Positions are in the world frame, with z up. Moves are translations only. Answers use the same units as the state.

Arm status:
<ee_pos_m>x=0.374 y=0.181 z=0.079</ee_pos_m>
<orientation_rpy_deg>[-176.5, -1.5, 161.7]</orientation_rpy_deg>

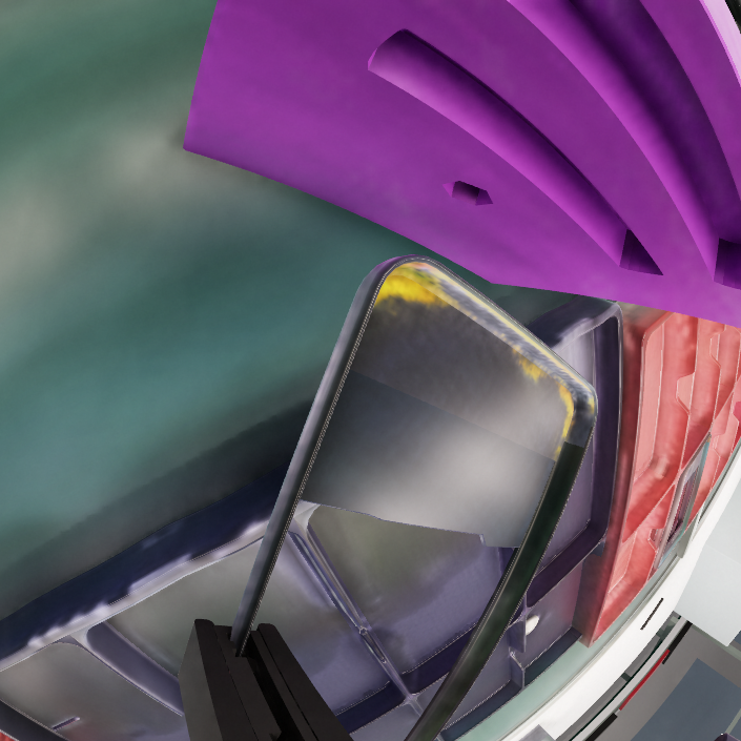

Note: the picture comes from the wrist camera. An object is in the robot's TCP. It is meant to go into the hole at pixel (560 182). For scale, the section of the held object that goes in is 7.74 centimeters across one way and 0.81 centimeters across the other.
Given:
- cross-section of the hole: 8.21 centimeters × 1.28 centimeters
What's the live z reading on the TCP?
0.079
